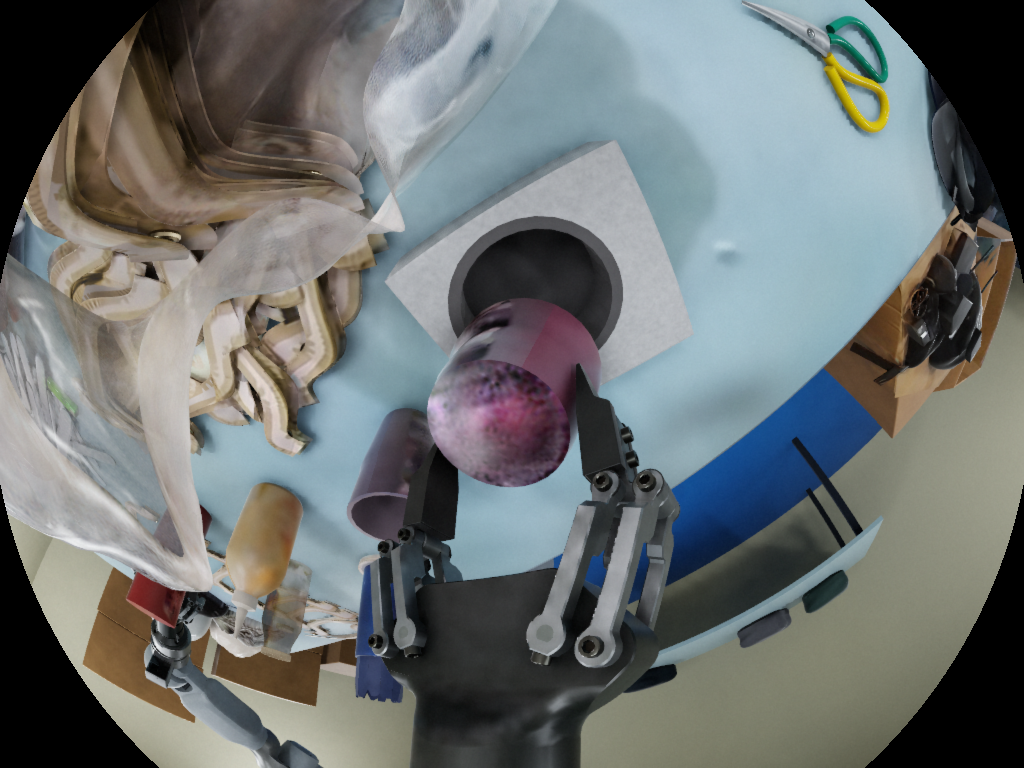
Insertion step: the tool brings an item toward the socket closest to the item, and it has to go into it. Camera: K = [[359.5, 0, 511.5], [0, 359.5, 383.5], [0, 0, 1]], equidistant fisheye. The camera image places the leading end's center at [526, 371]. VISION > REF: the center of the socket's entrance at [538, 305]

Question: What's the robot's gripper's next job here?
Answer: Tilt the item's rear end 16° right and 15° away from the camera, pivoting on its leading end. Move the item 16.6 mm right and 29.4 mm towards the camera. Then guide it straight in.
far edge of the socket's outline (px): [554, 366]
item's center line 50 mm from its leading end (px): [502, 416]
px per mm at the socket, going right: 1.8
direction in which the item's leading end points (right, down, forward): [0.25, -0.42, 0.87]
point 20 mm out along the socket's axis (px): [544, 320]
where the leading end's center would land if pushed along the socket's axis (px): [523, 356]
